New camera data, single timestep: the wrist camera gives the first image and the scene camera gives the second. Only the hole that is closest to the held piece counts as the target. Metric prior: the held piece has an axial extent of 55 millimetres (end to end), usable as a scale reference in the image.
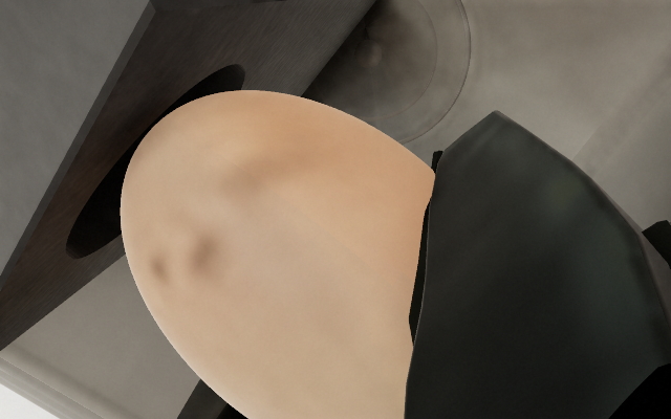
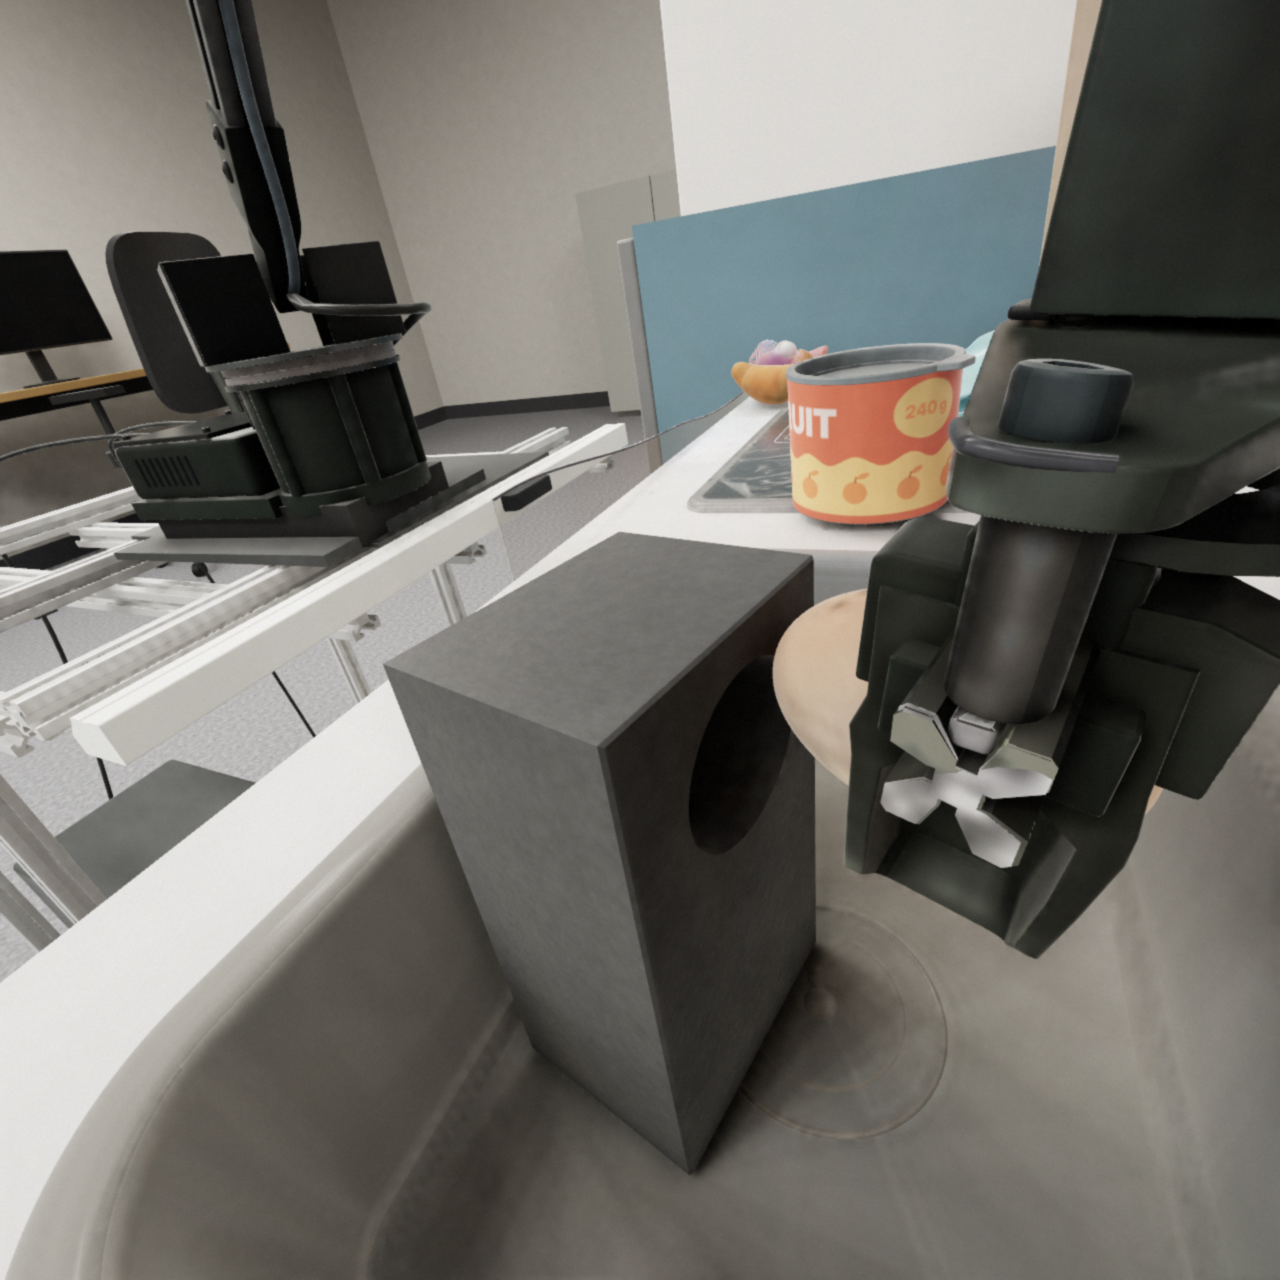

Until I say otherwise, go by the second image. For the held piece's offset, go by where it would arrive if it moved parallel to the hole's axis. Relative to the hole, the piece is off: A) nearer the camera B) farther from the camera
B

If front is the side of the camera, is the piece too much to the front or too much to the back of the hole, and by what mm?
Too much to the back, 1.0 mm.

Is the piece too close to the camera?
No.

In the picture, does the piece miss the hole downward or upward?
It misses upward in the picture.

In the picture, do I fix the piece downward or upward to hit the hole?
Fix it downward in the picture.

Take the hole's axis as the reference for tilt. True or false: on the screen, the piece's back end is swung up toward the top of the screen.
False

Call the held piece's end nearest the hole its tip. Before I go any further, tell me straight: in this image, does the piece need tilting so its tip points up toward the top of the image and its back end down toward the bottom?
No
